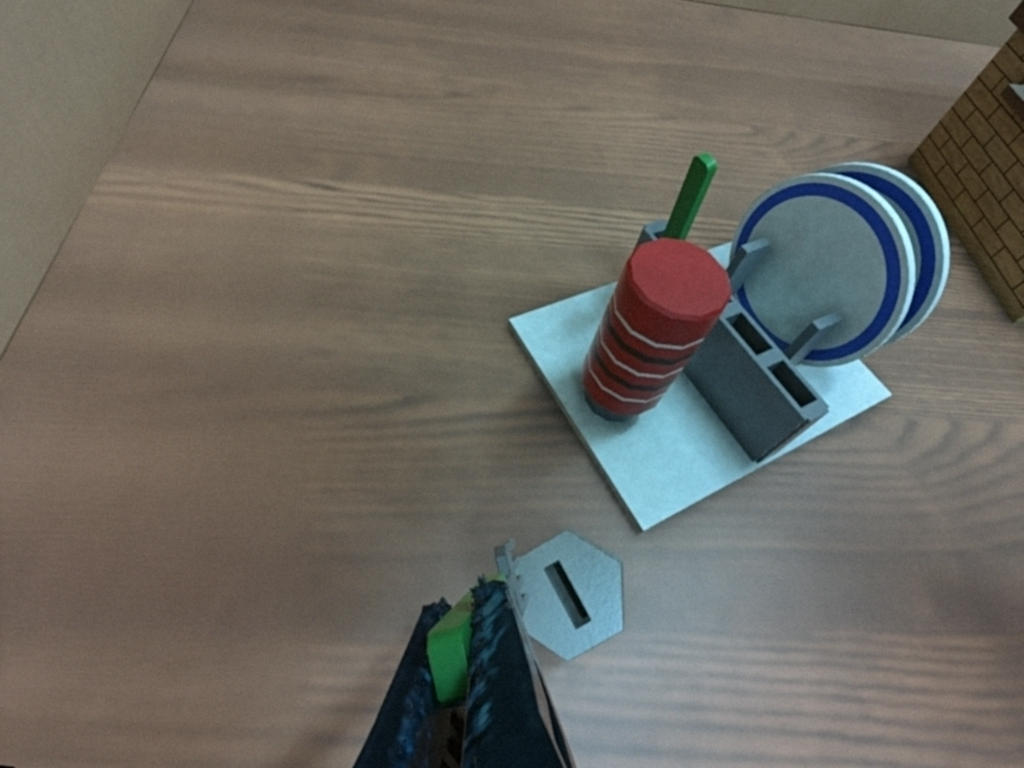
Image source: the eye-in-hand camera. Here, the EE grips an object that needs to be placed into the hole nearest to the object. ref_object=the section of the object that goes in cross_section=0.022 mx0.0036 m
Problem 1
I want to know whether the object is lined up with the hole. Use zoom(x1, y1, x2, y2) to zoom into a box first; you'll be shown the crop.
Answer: zoom(390, 480, 590, 680)
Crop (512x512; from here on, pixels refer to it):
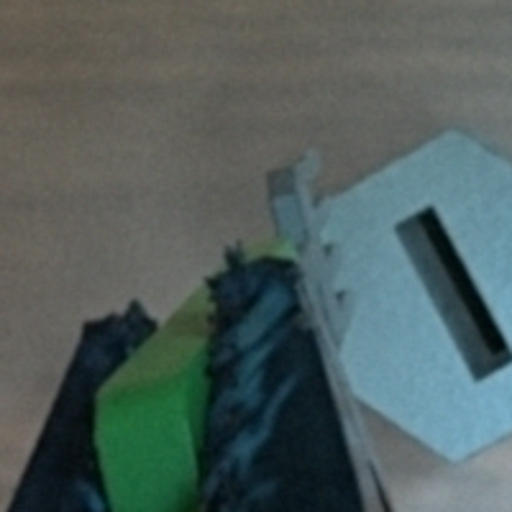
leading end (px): (325, 226)
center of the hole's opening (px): (453, 292)
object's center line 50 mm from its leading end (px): (281, 294)
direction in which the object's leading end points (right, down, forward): [0.10, 0.18, 0.98]
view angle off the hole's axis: 9°
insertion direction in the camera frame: [0.21, 0.25, 0.95]

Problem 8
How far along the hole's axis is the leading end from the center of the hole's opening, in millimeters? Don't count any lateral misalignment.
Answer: Unclear from nearly end-on: roughly 11 to 36 mm. A side view would help.
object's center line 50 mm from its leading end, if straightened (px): (231, 257)
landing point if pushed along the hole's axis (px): (361, 214)
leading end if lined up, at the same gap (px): (429, 314)

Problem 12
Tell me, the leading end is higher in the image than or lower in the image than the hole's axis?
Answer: higher

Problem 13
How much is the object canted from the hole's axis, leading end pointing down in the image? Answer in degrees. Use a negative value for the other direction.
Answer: -4

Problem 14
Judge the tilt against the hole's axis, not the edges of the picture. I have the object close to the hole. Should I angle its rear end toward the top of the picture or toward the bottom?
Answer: Top

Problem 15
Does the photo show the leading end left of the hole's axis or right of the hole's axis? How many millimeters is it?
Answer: left, 14 mm

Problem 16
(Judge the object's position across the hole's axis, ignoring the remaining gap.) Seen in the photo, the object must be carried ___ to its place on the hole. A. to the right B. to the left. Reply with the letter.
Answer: A

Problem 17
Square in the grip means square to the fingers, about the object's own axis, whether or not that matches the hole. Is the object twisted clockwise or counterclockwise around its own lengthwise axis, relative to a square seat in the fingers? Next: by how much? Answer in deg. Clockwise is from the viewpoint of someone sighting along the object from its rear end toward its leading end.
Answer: clockwise, 1°

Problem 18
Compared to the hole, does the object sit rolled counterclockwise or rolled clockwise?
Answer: clockwise

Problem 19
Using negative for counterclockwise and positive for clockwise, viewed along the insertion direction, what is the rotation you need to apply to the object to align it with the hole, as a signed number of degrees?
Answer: -15°
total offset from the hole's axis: 18 mm
